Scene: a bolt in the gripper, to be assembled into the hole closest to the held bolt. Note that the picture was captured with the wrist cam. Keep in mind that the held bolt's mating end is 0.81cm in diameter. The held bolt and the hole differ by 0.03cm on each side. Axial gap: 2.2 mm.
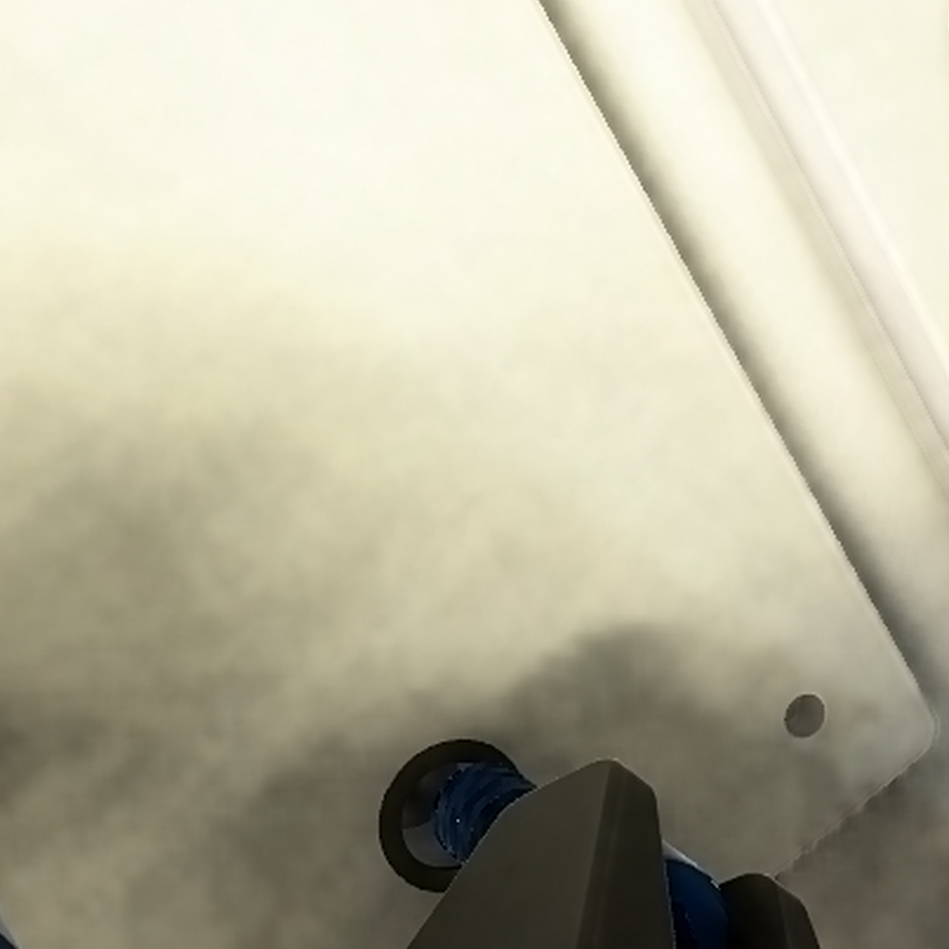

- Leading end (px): (478, 808)
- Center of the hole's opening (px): (454, 816)
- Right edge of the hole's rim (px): (506, 809)
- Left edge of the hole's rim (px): (401, 823)
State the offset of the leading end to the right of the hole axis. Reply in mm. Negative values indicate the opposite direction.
1
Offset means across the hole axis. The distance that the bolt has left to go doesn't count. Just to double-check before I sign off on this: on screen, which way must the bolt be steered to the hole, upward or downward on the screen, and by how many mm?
Downward, 1 mm
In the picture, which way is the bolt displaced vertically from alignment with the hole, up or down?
Up
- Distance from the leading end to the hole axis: 2 mm
